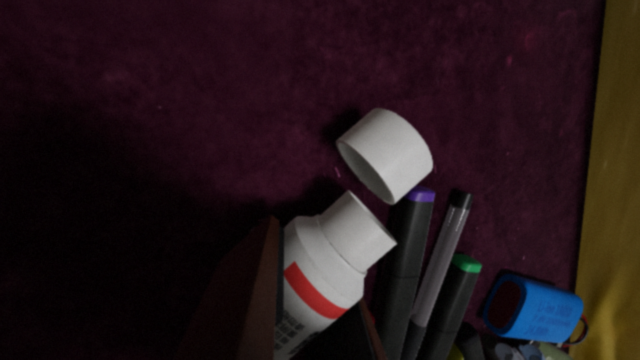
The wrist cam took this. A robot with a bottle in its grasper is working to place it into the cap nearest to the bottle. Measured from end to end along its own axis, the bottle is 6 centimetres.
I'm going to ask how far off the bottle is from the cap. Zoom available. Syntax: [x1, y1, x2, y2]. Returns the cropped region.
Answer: [240, 20, 560, 340]
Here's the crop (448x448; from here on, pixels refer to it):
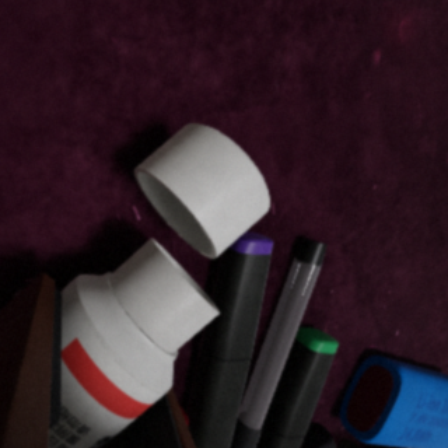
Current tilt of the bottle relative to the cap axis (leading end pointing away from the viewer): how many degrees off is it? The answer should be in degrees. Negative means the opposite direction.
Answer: -10
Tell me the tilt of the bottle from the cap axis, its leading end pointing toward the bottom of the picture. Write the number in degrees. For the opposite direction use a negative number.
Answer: -1
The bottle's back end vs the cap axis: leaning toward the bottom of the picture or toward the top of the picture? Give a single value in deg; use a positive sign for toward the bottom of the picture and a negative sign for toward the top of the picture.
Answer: +1
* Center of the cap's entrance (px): [173, 213]
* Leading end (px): [184, 273]
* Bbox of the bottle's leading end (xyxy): [151, 237, 220, 313]
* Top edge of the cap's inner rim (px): [137, 175]
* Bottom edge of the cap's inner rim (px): [210, 254]
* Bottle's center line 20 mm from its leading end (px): [127, 324]
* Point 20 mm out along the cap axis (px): [114, 265]
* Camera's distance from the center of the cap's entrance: 8.9 cm
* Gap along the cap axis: 7.9 mm
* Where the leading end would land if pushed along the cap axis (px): [207, 253]
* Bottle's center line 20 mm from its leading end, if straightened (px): [125, 326]
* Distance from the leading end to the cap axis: 13.4 mm
